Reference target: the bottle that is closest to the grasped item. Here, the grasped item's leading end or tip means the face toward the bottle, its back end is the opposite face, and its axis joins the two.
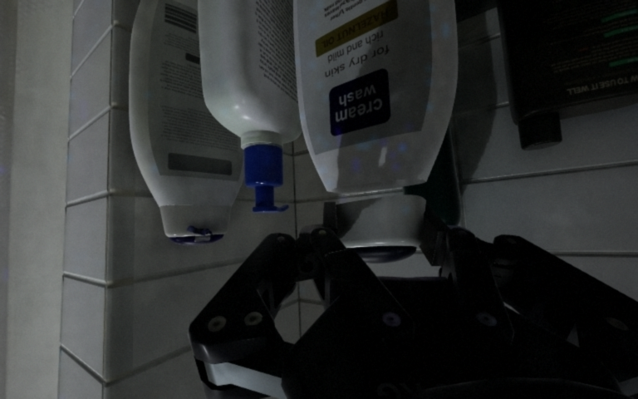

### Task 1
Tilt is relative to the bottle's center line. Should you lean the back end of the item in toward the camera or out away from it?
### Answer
away

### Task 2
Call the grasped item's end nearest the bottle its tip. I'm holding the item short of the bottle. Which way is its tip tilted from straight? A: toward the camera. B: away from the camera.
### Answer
B
